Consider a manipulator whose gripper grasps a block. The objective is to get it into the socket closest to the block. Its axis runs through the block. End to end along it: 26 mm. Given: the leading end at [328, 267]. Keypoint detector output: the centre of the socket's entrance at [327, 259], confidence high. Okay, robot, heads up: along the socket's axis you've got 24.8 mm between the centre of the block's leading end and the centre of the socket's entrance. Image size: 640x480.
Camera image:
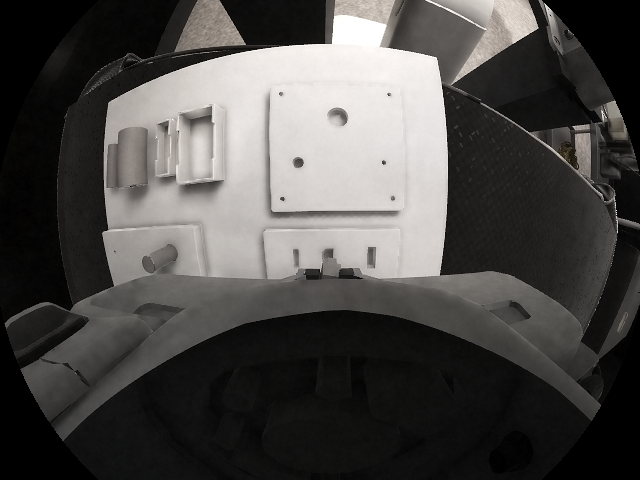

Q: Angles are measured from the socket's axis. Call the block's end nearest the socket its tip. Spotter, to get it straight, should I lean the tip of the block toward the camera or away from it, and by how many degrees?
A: Away from the camera, 12°
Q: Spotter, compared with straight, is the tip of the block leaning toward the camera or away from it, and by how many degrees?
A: Toward the camera, 12°
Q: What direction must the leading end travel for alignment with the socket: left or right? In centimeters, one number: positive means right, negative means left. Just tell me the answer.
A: -0.02
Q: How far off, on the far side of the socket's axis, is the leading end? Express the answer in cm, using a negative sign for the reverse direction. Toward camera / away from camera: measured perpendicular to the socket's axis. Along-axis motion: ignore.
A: -0.19
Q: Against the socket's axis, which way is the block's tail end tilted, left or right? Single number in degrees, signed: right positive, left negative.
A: -2
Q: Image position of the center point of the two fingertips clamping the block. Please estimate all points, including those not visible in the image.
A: [329, 278]
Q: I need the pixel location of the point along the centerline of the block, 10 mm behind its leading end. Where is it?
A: [328, 275]
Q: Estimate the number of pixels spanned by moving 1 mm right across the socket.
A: 1.2
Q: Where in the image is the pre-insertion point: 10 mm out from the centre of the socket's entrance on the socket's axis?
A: [328, 263]
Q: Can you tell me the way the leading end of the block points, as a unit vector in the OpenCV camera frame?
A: [0.02, -0.44, 0.90]
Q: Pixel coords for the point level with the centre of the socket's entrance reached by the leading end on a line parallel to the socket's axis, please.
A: [327, 256]
